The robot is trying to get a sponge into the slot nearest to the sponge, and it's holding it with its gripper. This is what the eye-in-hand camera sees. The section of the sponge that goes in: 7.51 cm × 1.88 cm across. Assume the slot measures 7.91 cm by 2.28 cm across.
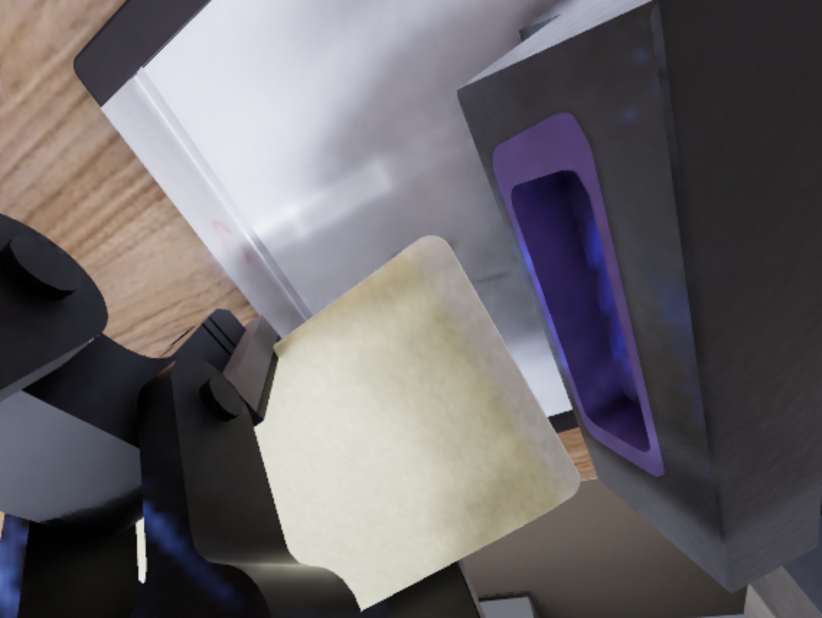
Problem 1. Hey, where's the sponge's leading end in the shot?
(513, 369)

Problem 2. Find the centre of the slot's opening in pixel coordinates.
(585, 333)

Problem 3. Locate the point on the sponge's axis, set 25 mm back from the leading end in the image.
(418, 429)

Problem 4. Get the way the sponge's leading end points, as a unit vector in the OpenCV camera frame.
[0.81, -0.56, -0.16]

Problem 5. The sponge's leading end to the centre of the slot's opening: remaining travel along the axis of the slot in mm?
19.4 mm

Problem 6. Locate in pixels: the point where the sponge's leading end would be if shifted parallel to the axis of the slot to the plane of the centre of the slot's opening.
(590, 319)

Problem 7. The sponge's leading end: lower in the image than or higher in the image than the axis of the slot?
higher

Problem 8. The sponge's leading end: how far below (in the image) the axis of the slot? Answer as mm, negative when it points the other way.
-1.9

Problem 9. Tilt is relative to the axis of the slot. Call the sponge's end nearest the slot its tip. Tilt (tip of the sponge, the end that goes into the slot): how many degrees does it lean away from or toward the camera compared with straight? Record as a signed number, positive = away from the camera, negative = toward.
-4°

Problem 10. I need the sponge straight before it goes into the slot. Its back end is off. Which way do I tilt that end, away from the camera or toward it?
Toward the camera.

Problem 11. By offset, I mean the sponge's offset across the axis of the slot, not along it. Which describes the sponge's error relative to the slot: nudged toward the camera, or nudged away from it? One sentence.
It's nudged toward the camera.

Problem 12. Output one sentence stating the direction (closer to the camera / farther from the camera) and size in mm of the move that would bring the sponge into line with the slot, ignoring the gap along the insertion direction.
Move it 6.0 mm farther from the camera.

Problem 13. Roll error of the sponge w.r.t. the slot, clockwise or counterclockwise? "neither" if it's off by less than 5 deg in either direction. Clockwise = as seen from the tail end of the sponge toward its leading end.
counterclockwise
